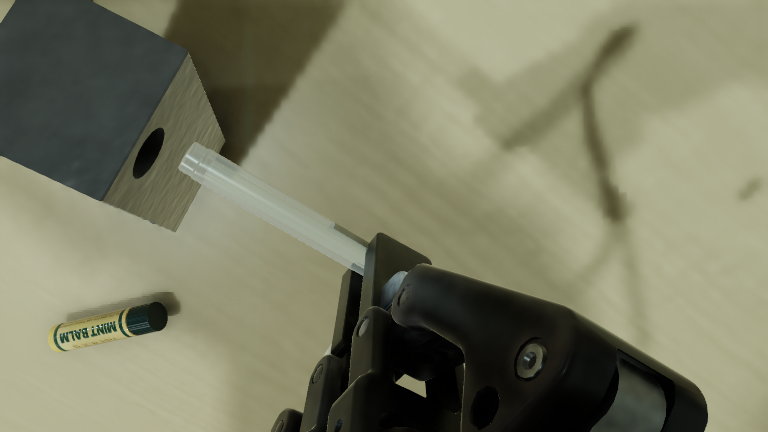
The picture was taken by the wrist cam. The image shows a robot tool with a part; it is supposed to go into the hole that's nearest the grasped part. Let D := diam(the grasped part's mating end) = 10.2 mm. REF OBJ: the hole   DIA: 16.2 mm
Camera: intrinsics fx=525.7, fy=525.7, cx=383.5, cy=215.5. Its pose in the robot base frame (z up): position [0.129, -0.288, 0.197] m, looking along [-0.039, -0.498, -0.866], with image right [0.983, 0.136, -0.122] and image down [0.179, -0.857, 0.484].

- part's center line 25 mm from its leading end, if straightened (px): (265,193)
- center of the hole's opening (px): (149,153)
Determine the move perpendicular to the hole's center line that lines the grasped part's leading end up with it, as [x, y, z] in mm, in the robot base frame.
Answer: [-0.6, -1.9, 4.5]
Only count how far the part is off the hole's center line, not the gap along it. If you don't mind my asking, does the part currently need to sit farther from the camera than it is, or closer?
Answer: closer
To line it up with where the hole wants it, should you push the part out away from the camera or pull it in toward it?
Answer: Pull in
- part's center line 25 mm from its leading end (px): (262,199)
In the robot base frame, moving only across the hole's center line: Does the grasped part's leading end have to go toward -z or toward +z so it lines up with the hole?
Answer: +z
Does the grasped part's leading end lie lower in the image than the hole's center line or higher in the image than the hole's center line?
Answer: higher
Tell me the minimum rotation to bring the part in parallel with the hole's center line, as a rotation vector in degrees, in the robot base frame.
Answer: [-1, -4, 8]
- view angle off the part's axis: 84°
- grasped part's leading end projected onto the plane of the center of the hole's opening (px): (158,141)
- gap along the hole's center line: 8.7 mm
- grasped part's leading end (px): (186,155)
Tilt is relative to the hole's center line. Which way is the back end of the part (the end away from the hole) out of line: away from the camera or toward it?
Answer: Away from the camera
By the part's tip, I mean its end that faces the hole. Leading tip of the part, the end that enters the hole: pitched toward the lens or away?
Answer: Toward the lens
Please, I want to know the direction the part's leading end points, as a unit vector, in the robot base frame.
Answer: [-0.89, 0.45, 0.08]
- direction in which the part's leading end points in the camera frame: [-0.82, -0.50, -0.26]
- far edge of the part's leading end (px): (188,156)
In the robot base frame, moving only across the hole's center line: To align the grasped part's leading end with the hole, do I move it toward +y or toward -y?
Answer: -y
